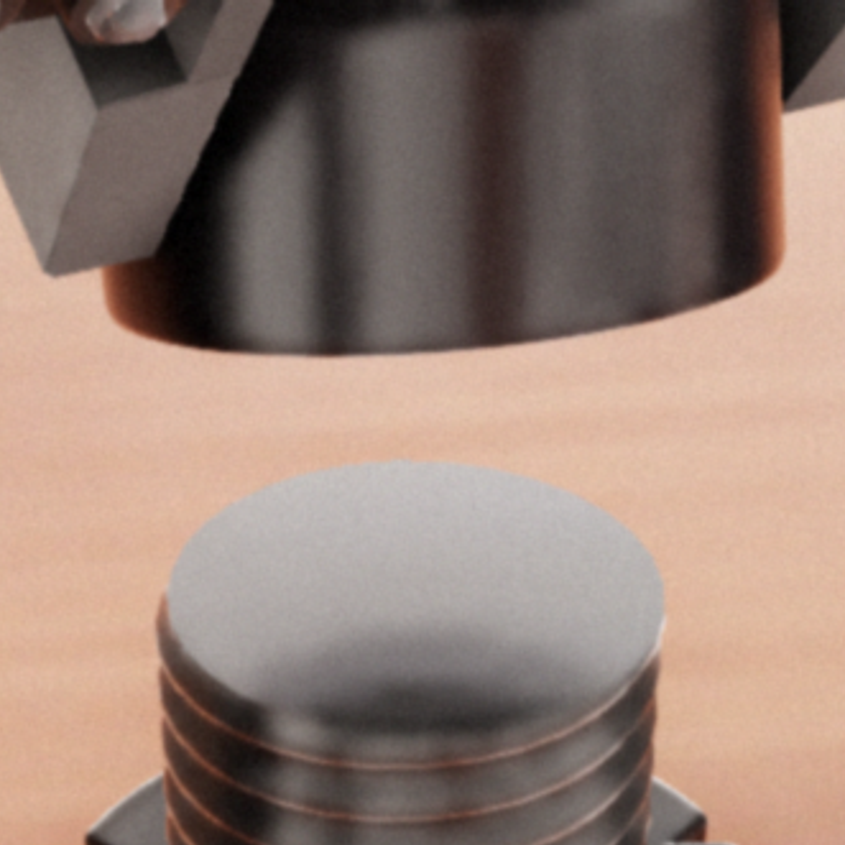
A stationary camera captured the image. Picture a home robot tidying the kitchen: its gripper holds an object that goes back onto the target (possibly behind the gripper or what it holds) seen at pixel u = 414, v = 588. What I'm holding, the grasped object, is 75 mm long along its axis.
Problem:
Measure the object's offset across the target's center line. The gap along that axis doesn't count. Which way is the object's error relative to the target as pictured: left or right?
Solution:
Right

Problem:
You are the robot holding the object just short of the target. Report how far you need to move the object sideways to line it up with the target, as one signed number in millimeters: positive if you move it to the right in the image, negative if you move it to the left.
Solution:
-1.8 mm

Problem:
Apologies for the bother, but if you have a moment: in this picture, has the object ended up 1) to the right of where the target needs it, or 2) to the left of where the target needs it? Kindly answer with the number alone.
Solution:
1

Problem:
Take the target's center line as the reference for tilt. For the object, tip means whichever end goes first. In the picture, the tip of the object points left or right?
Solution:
right

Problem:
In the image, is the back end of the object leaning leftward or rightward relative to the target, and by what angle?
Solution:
Leftward, 5.2°

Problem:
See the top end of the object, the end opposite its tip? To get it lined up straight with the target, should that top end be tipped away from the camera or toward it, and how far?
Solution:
Toward the camera, 15.5 degrees.

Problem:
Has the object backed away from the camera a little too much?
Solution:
No

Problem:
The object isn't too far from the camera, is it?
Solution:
No, it isn't.
